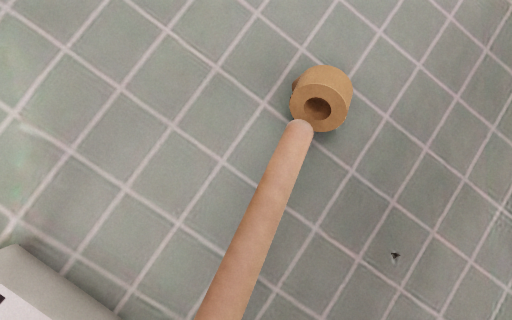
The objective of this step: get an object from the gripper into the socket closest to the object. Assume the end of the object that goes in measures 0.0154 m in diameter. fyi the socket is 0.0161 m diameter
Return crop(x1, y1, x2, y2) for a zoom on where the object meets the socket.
crop(220, 50, 370, 200)
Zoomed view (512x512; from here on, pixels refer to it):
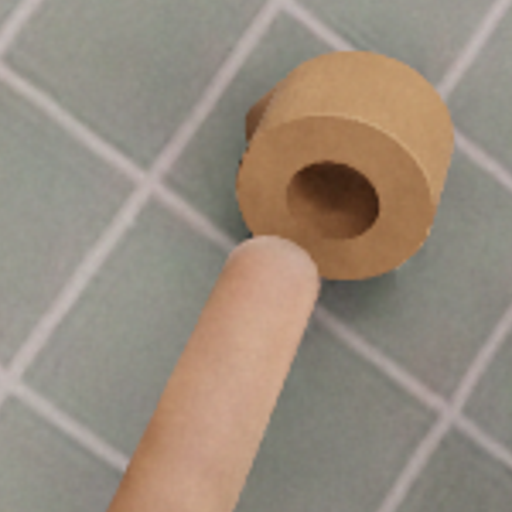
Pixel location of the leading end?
[277, 264]
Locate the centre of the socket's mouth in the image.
[331, 202]
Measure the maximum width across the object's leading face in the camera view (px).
84
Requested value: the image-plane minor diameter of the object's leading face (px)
63
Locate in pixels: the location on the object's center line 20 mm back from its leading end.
[241, 347]
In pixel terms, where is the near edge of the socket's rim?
[347, 165]
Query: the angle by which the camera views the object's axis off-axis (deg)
42
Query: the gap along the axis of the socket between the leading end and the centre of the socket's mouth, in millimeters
21
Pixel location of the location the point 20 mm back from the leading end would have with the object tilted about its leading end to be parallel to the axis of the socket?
[243, 346]
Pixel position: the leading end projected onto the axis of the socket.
[303, 276]
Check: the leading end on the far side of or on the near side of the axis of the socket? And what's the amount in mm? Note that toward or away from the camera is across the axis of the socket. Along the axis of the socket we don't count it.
0 mm
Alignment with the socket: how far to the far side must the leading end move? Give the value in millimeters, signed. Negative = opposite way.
0
